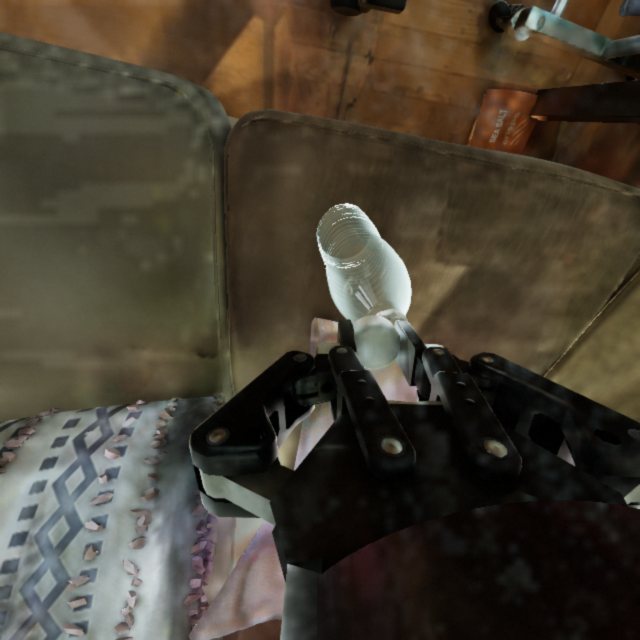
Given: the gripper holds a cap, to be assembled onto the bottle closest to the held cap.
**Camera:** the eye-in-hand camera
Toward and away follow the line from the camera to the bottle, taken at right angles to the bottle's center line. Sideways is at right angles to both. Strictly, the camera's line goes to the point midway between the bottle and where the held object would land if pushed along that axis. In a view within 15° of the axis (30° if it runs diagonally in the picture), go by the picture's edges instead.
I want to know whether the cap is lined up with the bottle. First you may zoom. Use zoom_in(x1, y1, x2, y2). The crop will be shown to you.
zoom_in(270, 240, 430, 400)
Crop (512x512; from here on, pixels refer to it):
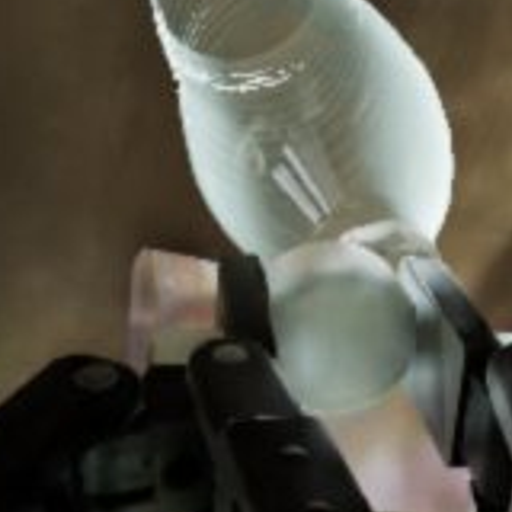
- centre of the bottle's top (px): (388, 294)
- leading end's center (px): (324, 313)
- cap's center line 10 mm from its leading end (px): (334, 338)
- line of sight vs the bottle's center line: 43°
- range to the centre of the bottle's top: 18.4 cm
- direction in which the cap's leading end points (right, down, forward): [0.00, -0.38, 0.93]
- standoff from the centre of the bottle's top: 8.8 mm
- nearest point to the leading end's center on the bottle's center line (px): (401, 323)
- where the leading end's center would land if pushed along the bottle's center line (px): (314, 284)
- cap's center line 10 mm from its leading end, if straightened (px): (338, 349)
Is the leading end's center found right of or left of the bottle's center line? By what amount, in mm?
left, 12.4 mm
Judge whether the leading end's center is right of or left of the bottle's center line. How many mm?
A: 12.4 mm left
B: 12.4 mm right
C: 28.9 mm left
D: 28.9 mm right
A
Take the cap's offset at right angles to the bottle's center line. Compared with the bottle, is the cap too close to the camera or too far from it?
Too close
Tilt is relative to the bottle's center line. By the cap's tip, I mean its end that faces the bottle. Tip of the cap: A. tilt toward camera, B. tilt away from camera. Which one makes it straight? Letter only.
A
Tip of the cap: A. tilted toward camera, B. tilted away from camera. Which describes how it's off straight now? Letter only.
B
